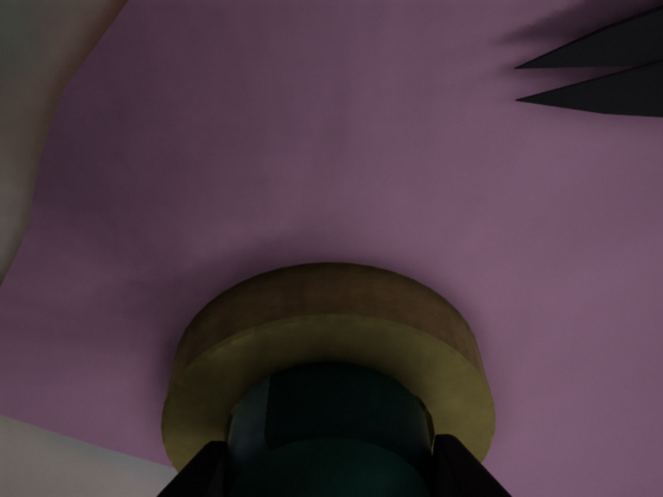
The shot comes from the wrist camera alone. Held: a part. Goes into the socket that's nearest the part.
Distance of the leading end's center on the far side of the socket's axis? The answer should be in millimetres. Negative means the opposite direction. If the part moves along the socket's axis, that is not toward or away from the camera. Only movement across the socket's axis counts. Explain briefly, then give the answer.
Leading end at (329, 437), socket at (329, 440)
Gap along the axis ≈ 2.5 mm
Pushed straight in, it lands at (329, 425)
Its miss has a component of 15.0 px nearer to the camera
Scale that way ≈ 3.64 px/mm
Offset = 15.0 / 3.64 = 4.1 mm
=> -4.1
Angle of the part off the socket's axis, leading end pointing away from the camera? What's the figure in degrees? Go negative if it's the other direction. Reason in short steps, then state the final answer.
Leading end at (329, 437)
10 mm back along its center line: (329, 483)
If it were straight, that would be at (330, 487)
The difference has a component of 3.4 px nearer to the camera
At about 3.74 px/mm, that's 3.4 / 3.74 = 0.9 mm
Its rear end leans asin(0.9 / 10) = 5° that way, so its leading end points further from the camera
=> 5
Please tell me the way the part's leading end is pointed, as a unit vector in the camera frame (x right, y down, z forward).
[-0.01, -0.52, 0.85]
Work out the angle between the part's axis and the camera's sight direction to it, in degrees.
46°
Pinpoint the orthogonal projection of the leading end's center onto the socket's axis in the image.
(329, 452)
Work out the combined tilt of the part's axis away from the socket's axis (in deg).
5°
